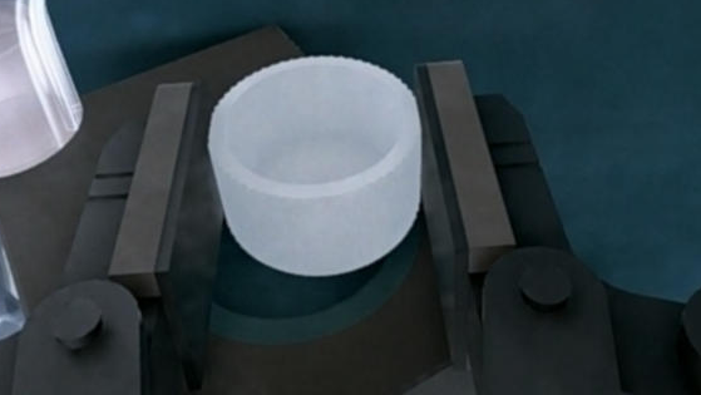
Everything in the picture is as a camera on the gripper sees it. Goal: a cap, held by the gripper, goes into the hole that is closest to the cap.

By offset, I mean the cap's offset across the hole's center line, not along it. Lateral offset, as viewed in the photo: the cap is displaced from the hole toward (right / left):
Right
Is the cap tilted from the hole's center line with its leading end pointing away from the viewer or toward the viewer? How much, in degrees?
Away, 1 degree
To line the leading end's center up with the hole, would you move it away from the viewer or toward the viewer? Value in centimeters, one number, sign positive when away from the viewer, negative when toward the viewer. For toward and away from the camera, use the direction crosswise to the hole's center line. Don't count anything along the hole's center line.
-0.20
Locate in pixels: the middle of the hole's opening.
[286, 228]
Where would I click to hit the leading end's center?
[323, 202]
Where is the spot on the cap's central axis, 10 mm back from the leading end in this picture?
[318, 156]
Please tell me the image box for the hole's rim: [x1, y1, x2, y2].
[180, 154, 393, 319]
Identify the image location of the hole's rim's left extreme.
[180, 244]
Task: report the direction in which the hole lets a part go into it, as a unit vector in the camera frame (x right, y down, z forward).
[0.08, 0.82, 0.57]
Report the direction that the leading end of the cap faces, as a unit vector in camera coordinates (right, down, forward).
[0.07, 0.82, 0.57]
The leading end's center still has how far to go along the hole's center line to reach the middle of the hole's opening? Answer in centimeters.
0.23 cm
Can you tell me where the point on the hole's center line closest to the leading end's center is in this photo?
[285, 218]
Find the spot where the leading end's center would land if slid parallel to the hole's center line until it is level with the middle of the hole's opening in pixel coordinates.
[324, 212]
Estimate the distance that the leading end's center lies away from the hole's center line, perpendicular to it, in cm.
0.65 cm
